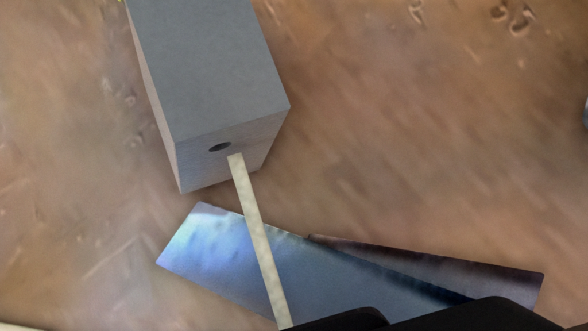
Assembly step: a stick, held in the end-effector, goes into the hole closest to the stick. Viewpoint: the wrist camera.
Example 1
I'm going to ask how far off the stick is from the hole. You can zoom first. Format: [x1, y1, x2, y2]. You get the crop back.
[190, 130, 300, 240]
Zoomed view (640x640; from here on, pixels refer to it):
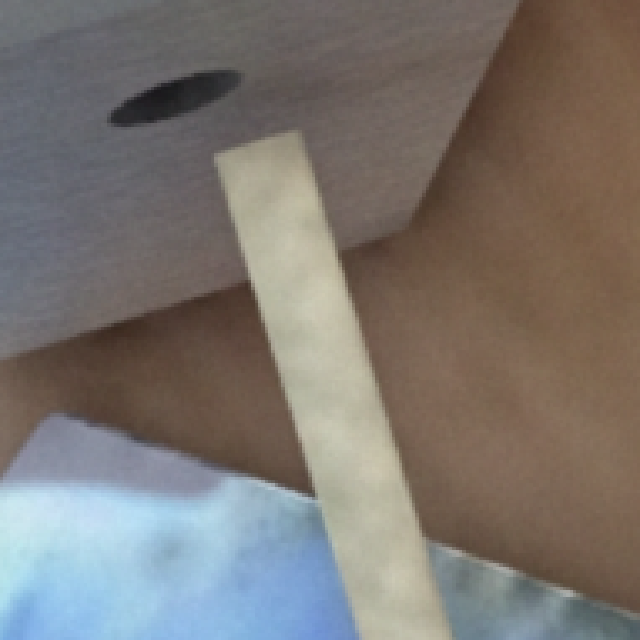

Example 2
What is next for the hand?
Tilt the stick's tail end 3° right and 10° to the near side, pivoting on its leading end. Shift the stick 3.2 mm left and 5.3 mm to the near side. Then guide it straight in.

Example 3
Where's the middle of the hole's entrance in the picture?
(176, 98)

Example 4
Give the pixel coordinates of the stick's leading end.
(256, 143)

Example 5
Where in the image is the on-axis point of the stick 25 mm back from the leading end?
(393, 590)

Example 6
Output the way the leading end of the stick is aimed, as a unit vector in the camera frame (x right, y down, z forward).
[-0.29, -0.96, 0.00]

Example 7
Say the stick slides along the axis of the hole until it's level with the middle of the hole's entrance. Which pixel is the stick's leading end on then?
(241, 102)

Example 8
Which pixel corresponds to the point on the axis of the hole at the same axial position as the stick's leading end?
(191, 141)

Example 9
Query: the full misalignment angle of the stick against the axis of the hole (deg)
10°
